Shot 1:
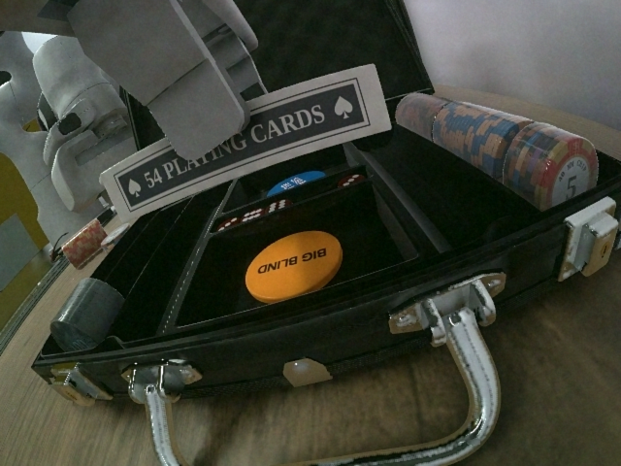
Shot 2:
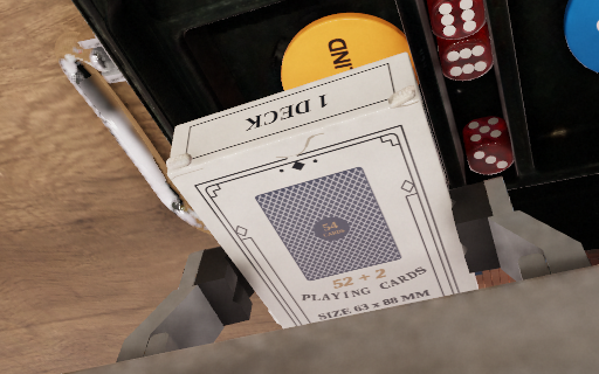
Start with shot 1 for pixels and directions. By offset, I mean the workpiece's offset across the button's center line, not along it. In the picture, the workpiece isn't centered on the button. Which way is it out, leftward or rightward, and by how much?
Rightward, 4.5 mm
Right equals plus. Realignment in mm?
-4.5 mm
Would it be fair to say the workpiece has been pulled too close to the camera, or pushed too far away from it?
pulled
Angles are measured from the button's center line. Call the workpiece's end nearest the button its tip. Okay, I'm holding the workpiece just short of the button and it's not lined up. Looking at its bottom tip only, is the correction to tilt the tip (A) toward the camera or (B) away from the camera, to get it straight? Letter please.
B
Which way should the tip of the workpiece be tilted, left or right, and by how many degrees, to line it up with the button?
Right, 3 degrees
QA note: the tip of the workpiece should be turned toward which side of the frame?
Right
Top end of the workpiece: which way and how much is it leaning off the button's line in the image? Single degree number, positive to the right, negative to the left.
3°
